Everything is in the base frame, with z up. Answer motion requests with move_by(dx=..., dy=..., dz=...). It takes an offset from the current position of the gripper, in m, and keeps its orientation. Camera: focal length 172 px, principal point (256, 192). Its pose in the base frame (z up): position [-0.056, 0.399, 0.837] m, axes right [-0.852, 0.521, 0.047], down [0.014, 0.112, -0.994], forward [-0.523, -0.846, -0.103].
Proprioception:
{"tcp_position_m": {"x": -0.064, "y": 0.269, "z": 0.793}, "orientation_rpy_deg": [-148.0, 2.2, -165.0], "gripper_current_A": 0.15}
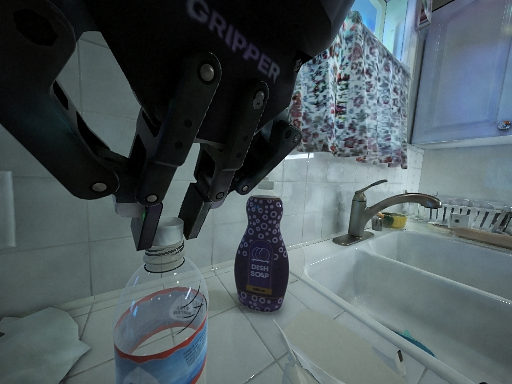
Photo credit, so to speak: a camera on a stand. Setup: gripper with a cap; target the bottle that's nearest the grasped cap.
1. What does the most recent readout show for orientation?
[-148.0, 2.2, -165.0]

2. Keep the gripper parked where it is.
move_by(dx=0.000, dy=0.000, dz=0.000)
